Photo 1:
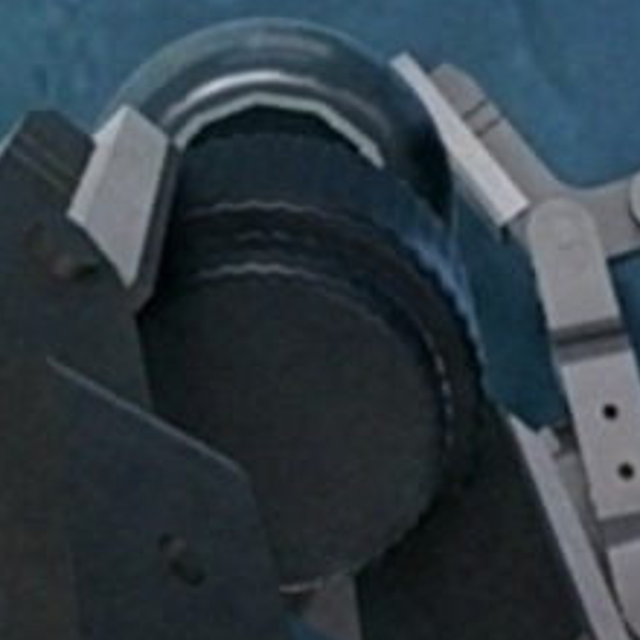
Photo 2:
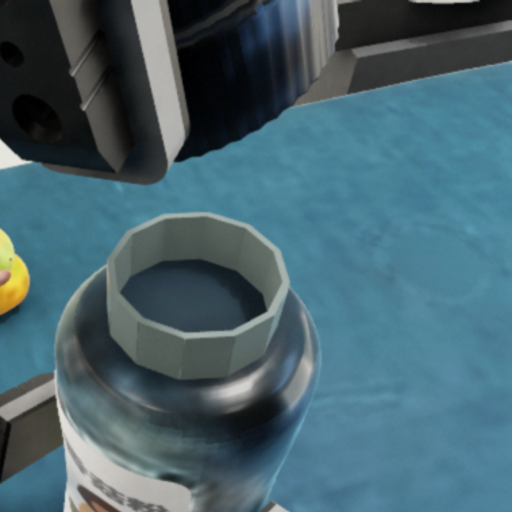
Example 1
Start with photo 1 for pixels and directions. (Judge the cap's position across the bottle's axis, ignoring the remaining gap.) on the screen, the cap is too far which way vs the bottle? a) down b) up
a

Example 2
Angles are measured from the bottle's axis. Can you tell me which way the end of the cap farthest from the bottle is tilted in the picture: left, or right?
Left

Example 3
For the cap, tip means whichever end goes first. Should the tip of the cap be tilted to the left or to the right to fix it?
The tip should be tilted to the left.

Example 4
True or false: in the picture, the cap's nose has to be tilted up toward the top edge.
False

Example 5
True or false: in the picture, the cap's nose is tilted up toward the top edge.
True
